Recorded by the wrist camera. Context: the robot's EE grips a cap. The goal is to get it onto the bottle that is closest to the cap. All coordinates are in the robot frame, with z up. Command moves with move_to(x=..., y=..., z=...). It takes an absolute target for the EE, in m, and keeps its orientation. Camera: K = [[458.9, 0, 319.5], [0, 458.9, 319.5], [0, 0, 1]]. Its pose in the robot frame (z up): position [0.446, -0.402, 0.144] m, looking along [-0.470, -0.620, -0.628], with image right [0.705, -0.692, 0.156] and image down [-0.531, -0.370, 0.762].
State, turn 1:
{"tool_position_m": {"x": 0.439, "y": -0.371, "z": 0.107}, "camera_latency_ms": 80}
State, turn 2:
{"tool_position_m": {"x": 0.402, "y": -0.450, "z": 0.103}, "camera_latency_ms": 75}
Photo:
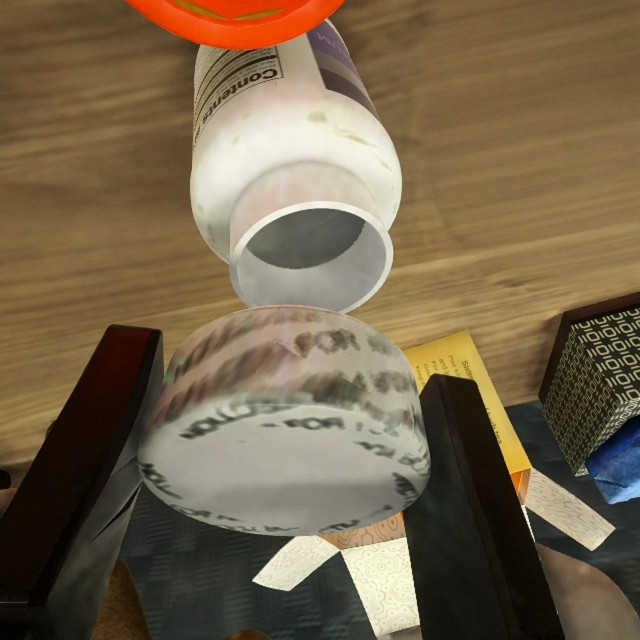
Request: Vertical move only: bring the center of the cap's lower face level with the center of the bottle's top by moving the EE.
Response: move_to(x=0.402, y=-0.450, z=0.080)
